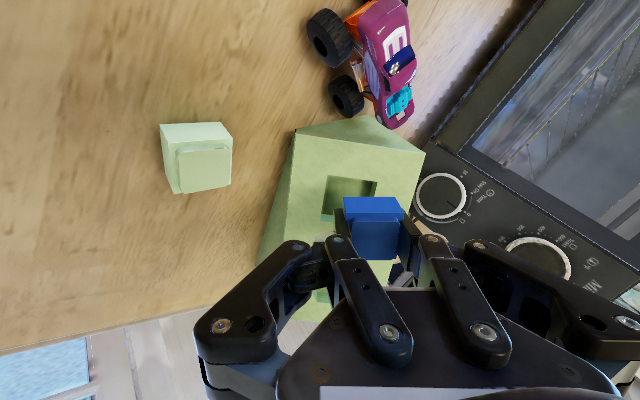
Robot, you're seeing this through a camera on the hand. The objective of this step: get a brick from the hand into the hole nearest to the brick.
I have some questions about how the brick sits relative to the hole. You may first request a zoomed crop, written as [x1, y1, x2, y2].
[280, 120, 410, 250]
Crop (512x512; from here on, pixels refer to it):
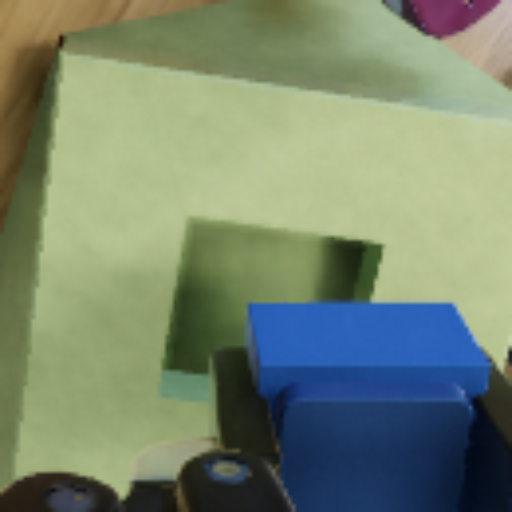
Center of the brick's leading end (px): [341, 391]
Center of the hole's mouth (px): [267, 322]
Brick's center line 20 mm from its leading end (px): [364, 463]
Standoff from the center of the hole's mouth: 25.7 mm
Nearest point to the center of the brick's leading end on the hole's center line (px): [285, 383]
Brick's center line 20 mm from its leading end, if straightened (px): [366, 453]
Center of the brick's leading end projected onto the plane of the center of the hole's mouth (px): [317, 329]
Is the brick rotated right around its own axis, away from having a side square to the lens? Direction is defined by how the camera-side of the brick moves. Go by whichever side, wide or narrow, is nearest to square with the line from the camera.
Yes
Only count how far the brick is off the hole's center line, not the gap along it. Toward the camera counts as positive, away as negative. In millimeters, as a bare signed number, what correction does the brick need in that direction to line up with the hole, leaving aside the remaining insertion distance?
4.5
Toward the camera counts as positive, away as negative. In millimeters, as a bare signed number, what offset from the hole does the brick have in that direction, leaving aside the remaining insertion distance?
-4.5
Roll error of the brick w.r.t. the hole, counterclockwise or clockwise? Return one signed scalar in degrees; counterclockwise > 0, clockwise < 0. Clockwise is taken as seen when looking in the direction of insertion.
8
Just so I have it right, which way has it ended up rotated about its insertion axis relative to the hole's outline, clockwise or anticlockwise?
Anticlockwise
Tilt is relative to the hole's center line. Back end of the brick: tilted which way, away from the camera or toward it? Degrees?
Away from the camera, 5°
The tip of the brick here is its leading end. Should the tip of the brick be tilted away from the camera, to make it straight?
Yes
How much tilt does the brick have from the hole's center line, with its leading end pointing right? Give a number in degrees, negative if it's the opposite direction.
2
